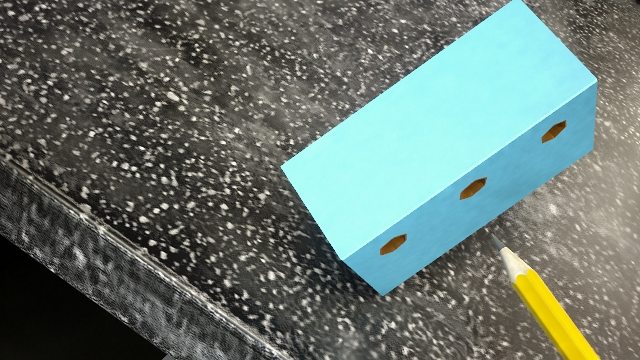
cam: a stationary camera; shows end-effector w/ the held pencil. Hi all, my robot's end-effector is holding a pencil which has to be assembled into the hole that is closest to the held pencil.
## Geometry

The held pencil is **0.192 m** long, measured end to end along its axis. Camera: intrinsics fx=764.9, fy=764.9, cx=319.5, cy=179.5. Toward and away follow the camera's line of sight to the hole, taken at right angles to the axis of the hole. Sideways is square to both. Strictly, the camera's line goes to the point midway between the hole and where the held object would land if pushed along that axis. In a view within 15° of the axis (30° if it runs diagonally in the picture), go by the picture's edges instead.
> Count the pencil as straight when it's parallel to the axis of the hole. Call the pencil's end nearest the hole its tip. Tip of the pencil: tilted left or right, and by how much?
Right by 2°
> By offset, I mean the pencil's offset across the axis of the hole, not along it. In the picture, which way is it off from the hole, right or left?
left
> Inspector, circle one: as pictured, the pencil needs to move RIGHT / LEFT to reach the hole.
Right
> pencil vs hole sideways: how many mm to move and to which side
3.7 mm, right
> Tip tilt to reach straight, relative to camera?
6° toward the camera.
